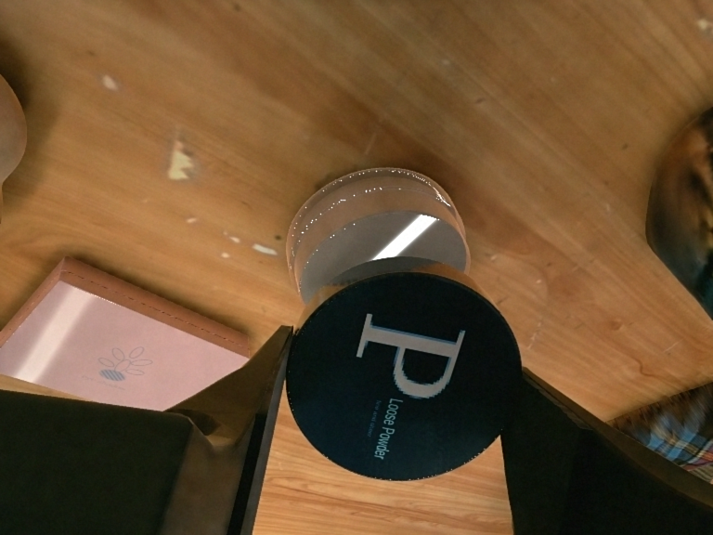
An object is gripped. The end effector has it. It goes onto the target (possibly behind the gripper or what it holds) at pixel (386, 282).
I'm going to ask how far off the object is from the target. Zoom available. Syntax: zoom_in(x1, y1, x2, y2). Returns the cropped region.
zoom_in(190, 60, 620, 490)
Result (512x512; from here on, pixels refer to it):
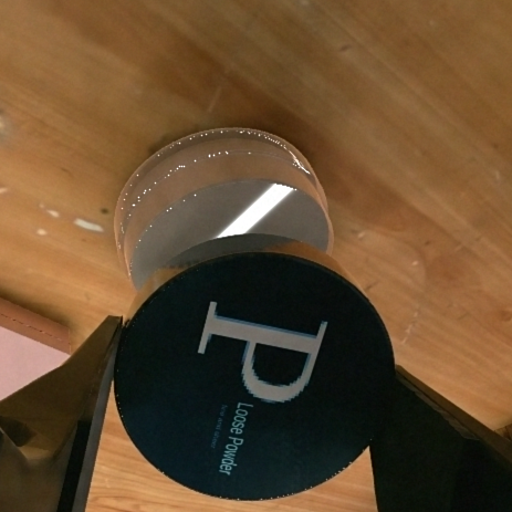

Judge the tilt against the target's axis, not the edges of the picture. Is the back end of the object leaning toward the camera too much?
Yes

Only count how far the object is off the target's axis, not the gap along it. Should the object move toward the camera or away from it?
toward

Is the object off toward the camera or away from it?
away

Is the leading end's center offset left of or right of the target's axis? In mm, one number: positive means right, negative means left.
-3.4

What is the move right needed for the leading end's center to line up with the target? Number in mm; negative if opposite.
3.4

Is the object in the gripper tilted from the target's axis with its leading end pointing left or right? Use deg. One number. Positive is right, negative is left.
3

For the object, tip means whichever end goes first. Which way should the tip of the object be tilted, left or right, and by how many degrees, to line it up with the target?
Left, 3 degrees
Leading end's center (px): (249,356)
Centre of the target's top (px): (233,264)
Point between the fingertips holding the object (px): (259,333)
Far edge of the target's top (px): (252,324)
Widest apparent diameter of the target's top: 211 px
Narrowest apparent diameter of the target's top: 142 px
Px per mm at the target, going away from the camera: 2.5
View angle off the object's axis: 29°
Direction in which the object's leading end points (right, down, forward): [-0.01, -0.32, 0.95]
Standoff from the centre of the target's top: 27.9 mm
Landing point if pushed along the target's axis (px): (224,275)
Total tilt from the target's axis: 27°
